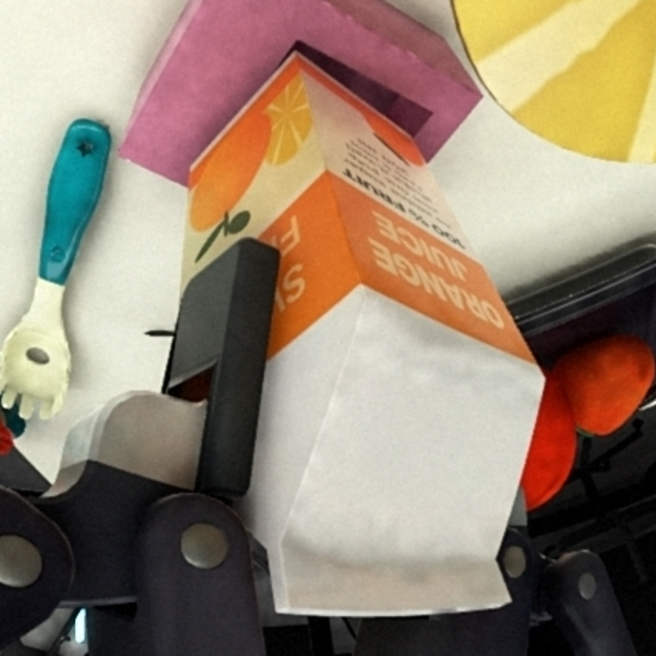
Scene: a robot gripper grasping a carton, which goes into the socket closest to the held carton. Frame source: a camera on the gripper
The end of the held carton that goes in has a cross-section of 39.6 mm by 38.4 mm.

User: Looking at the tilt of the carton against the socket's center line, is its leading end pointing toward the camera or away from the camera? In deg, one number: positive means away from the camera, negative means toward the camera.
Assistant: +4
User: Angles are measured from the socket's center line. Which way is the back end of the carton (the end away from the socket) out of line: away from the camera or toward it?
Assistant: Toward it
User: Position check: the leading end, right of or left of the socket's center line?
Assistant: Left
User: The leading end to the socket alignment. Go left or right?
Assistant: Right
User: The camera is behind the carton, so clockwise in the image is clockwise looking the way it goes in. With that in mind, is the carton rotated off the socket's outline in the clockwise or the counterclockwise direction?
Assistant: It's rotated off in the clockwise direction.
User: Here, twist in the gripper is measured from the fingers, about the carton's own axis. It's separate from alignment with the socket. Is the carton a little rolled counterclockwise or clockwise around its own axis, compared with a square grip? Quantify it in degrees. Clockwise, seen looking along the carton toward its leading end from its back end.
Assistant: Clockwise, 6°
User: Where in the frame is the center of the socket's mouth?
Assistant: (320, 140)
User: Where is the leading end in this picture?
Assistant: (301, 151)
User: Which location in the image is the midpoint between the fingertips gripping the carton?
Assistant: (335, 301)
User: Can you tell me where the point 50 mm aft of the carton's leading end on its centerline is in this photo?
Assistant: (337, 298)
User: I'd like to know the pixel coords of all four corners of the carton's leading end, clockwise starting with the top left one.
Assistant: (293, 46), (410, 135), (308, 238), (190, 166)
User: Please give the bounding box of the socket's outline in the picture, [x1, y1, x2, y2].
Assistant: [209, 36, 433, 224]
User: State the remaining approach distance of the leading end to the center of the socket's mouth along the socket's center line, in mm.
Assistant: 3.0 mm
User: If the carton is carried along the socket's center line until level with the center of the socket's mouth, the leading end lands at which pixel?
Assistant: (300, 145)
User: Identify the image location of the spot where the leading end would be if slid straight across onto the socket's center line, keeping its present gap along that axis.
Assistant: (322, 147)
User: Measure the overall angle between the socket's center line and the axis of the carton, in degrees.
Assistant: 5°
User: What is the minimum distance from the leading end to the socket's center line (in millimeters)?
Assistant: 5.1 mm
